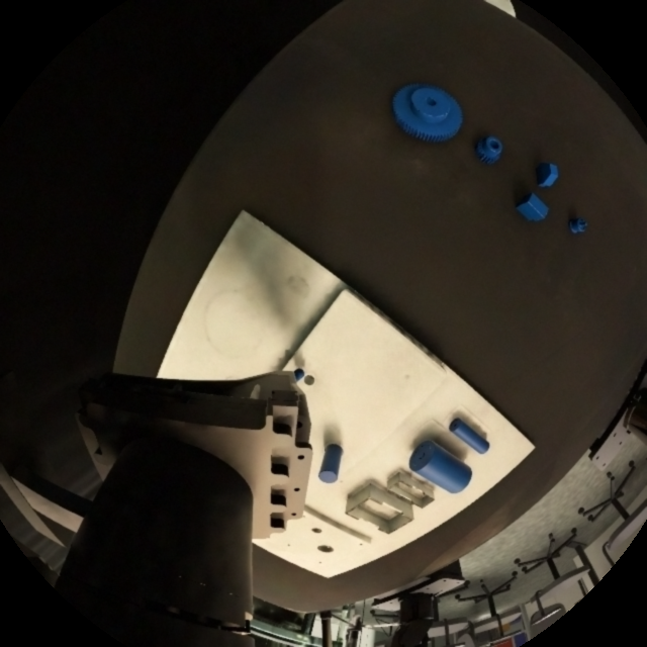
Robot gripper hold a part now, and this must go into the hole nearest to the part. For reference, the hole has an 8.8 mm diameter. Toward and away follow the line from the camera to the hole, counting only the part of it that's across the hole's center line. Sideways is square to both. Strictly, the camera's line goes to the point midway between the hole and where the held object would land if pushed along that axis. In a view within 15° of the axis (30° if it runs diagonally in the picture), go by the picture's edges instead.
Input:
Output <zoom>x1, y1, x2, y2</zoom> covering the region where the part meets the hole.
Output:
<zoom>270, 310, 380, 420</zoom>
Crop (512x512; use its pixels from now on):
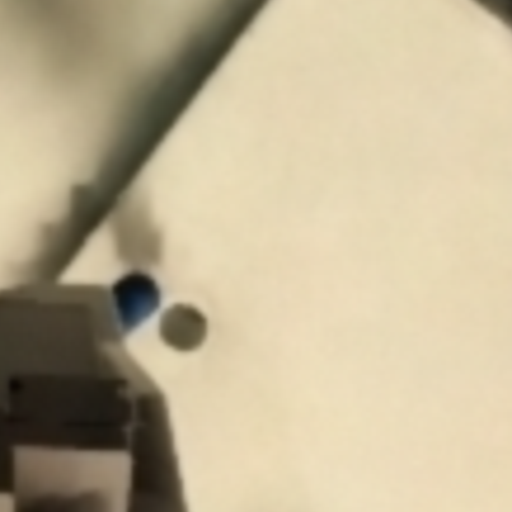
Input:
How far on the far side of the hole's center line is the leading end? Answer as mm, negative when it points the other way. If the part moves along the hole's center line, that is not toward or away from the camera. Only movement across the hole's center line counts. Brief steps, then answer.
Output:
Leading end at (139, 293), hole at (182, 328)
Gap along the axis ≈ 6.7 mm
Pushed straight in, it lands at (149, 279)
Its miss has a component of 23.8 px nearer to the camera
Scale that way ≈ 5.19 px/mm
Offset = 23.8 / 5.19 = 4.6 mm
Answer: -4.6
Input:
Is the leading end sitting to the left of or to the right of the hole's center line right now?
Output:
Left
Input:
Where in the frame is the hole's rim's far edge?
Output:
(170, 347)
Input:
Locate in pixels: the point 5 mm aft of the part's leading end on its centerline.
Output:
(127, 303)
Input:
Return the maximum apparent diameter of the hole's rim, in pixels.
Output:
51
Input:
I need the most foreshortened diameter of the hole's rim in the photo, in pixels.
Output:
46
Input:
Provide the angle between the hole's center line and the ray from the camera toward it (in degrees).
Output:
26
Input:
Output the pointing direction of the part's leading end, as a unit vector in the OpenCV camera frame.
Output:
[0.32, -0.17, 0.93]
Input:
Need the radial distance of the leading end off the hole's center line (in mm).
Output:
10.4
